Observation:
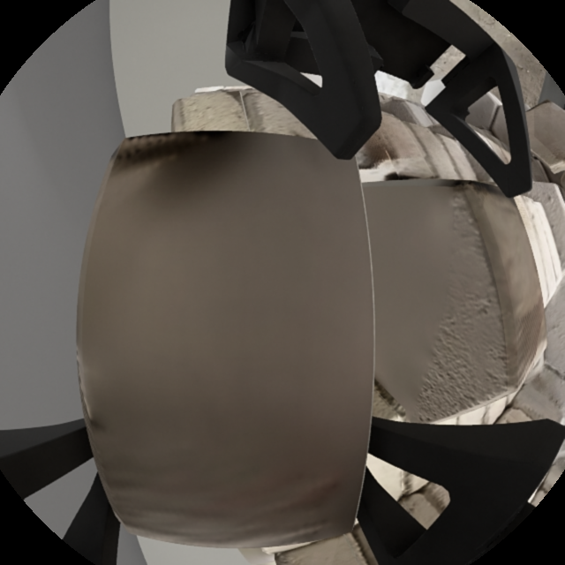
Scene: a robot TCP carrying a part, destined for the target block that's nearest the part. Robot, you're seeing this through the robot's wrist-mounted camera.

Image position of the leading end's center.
(291, 335)
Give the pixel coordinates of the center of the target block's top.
(392, 309)
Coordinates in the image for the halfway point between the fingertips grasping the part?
(227, 428)
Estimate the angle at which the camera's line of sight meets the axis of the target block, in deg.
53°
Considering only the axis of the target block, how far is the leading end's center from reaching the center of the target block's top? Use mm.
86 mm
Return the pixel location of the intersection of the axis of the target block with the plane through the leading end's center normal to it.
(289, 340)
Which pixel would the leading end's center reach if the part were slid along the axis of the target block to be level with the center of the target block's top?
(398, 304)
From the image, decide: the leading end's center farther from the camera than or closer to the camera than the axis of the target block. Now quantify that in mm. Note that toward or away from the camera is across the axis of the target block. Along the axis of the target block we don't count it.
Closer, 9 mm
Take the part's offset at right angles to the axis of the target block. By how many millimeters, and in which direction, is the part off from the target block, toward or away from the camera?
9 mm toward the camera
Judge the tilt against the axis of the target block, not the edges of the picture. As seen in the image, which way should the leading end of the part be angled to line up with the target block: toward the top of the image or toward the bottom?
top
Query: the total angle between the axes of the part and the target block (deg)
13°
